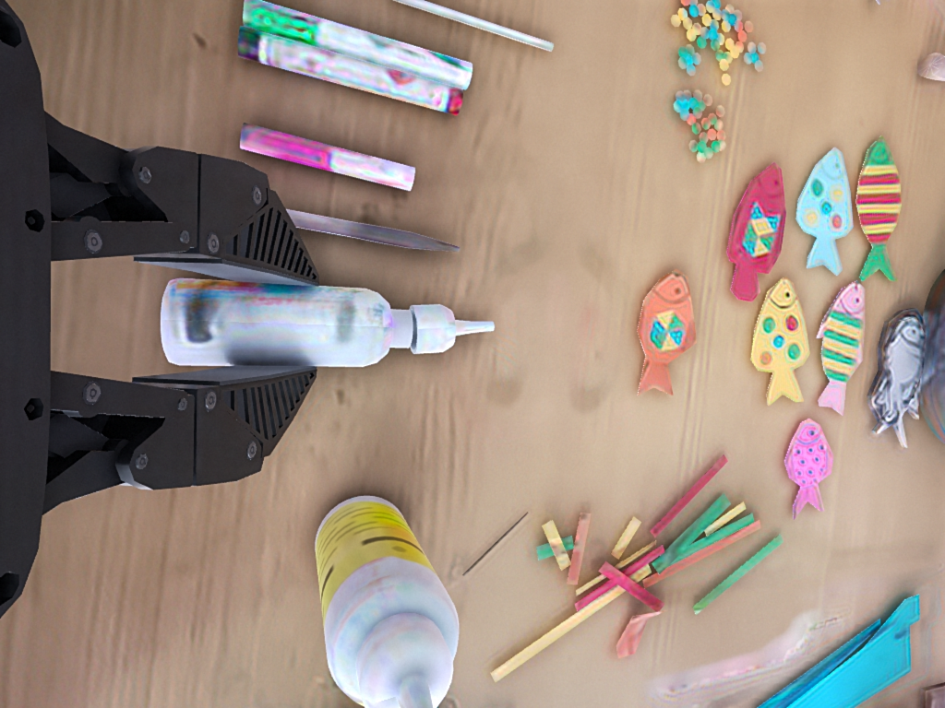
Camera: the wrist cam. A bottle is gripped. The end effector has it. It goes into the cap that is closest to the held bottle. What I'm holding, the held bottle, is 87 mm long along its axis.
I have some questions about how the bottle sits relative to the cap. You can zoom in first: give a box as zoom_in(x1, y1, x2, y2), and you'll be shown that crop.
zoom_in(250, 190, 460, 400)
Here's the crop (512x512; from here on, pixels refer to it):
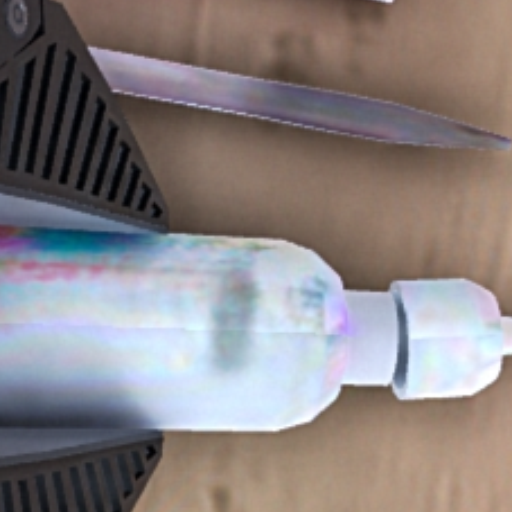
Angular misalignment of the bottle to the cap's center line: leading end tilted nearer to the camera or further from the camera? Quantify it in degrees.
1 deg further
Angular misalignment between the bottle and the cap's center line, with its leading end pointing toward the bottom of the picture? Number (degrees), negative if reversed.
4
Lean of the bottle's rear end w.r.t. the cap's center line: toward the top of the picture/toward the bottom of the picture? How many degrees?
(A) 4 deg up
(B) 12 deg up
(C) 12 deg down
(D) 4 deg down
A
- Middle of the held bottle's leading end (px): [387, 338]
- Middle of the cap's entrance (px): [397, 340]
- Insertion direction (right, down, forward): [0.95, -0.06, 0.32]
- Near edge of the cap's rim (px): [408, 339]
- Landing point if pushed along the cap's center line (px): [397, 338]
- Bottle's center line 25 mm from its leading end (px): [234, 334]
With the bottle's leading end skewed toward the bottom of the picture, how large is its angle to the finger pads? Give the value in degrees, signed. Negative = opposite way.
0
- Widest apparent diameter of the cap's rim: 100 px
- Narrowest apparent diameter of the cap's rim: 21 px
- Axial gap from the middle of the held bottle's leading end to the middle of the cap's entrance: 1.7 mm
